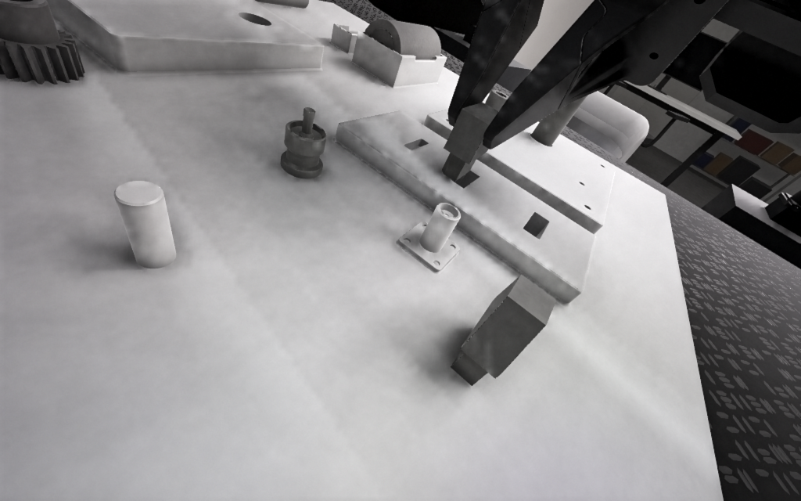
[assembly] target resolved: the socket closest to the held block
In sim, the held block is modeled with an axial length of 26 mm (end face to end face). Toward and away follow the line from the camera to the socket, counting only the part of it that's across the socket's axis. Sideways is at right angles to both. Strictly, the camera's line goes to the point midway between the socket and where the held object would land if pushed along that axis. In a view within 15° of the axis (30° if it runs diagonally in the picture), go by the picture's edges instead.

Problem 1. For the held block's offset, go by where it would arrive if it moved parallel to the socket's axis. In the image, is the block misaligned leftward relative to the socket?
Yes
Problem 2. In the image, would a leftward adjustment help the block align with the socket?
No
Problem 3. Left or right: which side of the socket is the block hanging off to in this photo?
left
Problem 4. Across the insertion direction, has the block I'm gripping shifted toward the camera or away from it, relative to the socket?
It has shifted toward the camera.
